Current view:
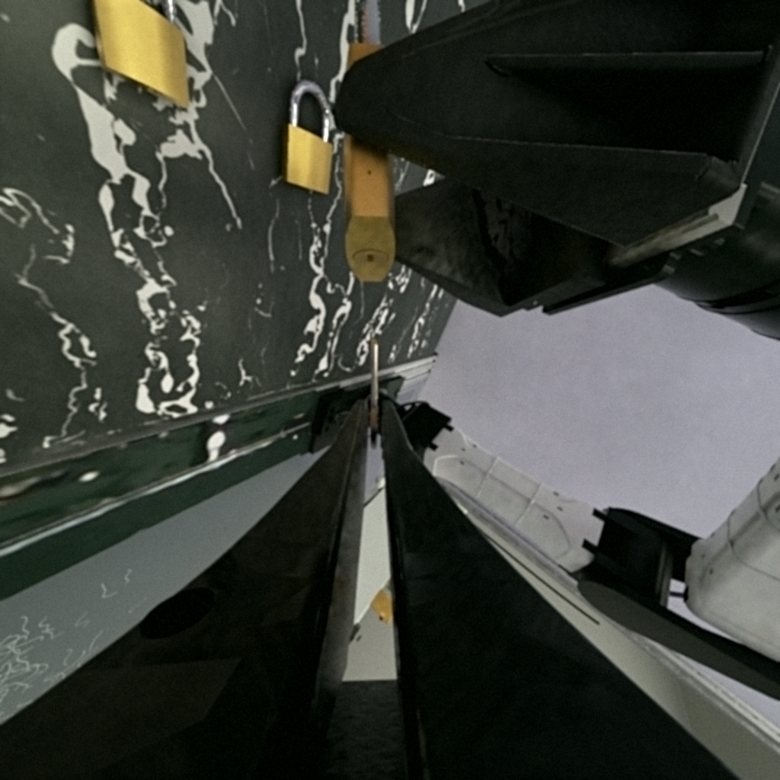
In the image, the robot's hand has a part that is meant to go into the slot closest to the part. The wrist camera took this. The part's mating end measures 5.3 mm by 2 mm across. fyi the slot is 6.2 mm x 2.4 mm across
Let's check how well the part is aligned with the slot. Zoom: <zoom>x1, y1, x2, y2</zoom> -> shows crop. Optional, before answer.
<zoom>240, 220, 490, 470</zoom>
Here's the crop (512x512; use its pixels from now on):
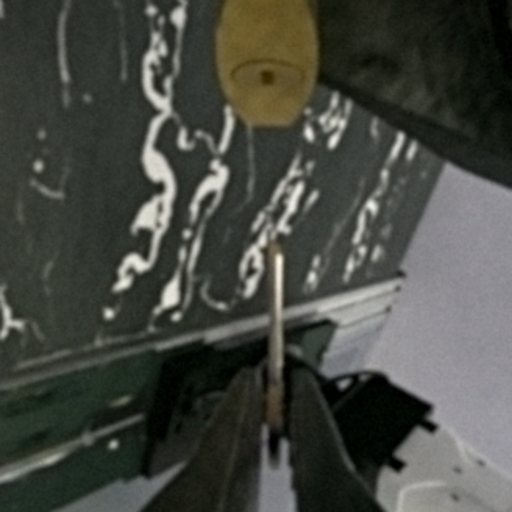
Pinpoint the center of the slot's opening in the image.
(267, 78)
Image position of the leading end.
(274, 244)
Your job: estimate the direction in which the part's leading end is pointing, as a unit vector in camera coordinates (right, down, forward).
[0.01, -0.99, -0.16]
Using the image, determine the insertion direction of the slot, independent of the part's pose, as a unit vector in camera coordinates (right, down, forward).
[-0.01, -1.00, -0.08]
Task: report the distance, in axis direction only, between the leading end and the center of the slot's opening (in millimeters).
26.1 mm
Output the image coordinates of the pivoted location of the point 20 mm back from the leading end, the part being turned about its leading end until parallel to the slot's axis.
(276, 356)
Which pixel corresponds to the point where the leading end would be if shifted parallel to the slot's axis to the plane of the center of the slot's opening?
(272, 94)
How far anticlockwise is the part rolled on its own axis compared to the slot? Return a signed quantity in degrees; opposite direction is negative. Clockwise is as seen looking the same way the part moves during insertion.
4
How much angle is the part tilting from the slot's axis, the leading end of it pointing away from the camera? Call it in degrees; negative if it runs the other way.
-5
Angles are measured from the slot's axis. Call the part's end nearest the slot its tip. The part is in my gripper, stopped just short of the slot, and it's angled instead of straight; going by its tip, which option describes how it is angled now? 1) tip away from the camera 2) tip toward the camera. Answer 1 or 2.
2
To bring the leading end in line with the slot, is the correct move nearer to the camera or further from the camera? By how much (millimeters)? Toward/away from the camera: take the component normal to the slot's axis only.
nearer, 6.7 mm
